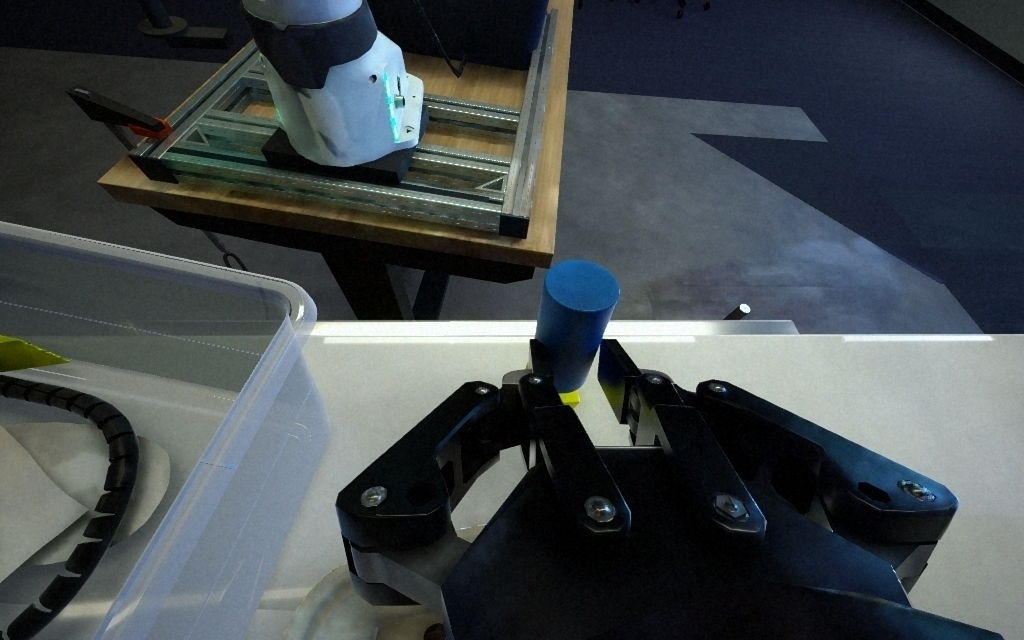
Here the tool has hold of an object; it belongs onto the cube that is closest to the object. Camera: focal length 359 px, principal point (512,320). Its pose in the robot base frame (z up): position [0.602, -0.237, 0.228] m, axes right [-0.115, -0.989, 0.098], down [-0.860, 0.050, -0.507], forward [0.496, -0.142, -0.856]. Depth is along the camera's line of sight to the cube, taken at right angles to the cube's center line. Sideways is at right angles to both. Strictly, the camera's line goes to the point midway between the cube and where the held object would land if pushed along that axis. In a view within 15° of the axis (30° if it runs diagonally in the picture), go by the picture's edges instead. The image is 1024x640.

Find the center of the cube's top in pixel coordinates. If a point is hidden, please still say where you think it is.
(553,381)

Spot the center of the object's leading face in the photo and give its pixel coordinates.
(558,368)

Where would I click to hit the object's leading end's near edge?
(546,390)

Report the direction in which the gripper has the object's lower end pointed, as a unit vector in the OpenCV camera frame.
[-0.07, 0.65, 0.76]

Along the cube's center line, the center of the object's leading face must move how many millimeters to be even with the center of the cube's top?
29 mm

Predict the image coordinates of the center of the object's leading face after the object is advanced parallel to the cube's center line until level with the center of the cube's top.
(548,387)

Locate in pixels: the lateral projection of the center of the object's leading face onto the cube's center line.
(564,361)

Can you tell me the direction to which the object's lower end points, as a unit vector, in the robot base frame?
[-0.18, -0.01, -0.98]

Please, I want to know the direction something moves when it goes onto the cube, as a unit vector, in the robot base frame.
[0.00, 0.00, -1.00]

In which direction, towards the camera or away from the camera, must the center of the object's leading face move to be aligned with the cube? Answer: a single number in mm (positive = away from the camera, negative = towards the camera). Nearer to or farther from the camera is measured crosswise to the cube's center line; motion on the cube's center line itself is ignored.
+5

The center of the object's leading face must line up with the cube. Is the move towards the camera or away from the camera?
Away

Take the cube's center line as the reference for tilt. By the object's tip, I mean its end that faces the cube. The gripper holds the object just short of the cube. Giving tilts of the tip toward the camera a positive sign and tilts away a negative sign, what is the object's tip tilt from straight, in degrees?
+7.9°

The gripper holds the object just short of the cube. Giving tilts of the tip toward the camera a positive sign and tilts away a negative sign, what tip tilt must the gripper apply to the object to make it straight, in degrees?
-7.9°

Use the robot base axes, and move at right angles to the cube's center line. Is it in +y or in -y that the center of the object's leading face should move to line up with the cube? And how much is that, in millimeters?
4 mm -y

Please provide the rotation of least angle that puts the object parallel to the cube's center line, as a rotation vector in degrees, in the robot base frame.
[1, -10, 0]
